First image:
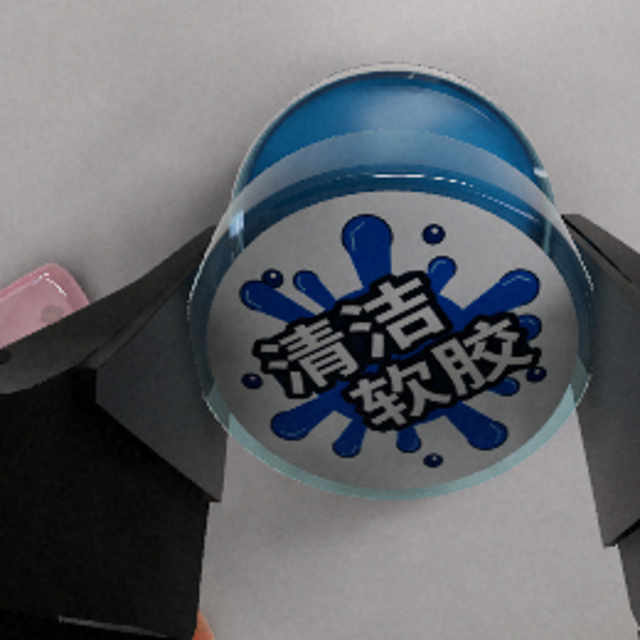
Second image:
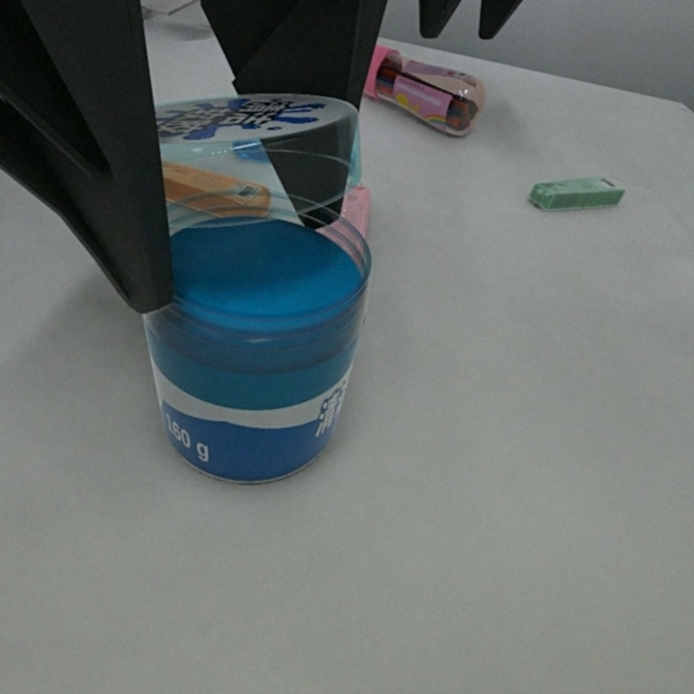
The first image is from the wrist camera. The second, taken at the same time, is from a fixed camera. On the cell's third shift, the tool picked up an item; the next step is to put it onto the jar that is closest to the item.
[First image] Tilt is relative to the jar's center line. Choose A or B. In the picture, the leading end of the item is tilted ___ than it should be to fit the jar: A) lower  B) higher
B
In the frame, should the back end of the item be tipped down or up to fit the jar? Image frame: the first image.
up
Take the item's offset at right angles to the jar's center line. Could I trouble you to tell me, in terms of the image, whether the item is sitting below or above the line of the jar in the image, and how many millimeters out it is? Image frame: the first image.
Below, 9.8 mm
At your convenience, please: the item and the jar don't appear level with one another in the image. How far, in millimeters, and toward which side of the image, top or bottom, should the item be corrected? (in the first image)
Toward the top, 9.8 mm
